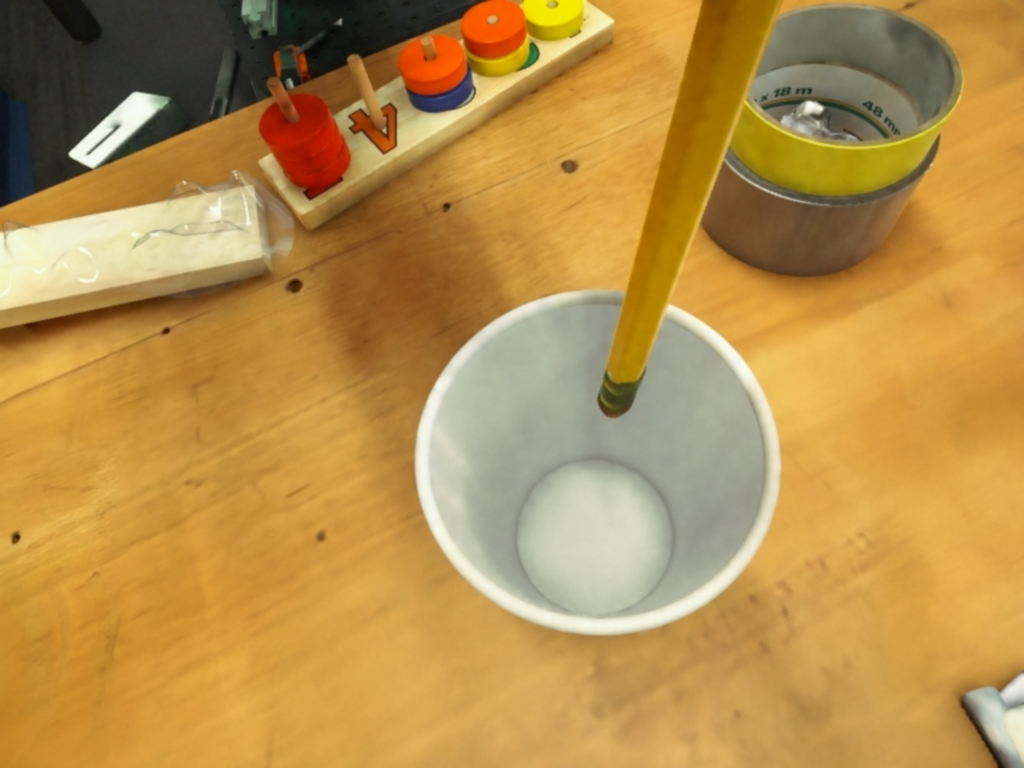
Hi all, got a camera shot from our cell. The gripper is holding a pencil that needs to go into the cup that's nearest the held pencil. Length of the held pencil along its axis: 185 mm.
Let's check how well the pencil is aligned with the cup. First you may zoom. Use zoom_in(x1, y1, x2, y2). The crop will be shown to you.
zoom_in(300, 138, 930, 768)
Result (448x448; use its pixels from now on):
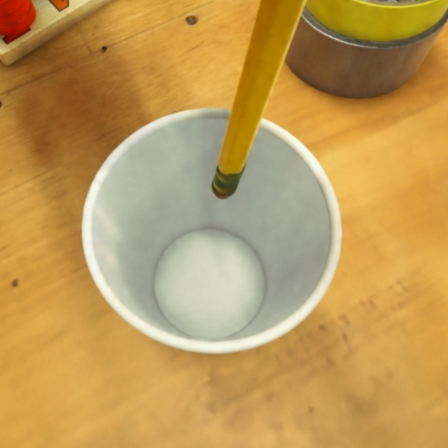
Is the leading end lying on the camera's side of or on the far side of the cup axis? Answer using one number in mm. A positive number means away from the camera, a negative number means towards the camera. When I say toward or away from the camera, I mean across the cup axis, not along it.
5.2
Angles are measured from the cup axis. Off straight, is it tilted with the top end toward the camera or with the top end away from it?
Top away
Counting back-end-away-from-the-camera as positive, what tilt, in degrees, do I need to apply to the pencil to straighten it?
-2 degrees
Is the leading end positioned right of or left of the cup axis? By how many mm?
5.4 mm right
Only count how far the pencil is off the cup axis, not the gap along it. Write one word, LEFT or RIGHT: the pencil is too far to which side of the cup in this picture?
RIGHT
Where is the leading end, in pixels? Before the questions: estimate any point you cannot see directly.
(223, 191)
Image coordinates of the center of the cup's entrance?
(206, 214)
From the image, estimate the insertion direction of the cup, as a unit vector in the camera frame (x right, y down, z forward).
[0.12, 0.44, 0.89]
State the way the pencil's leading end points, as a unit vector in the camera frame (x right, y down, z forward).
[0.00, 0.46, 0.89]
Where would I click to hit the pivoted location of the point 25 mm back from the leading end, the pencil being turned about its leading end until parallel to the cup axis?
(225, 155)
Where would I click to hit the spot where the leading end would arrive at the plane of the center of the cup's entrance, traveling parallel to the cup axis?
(222, 200)
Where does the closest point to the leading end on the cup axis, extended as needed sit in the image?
(206, 205)
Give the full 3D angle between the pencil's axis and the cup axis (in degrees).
7
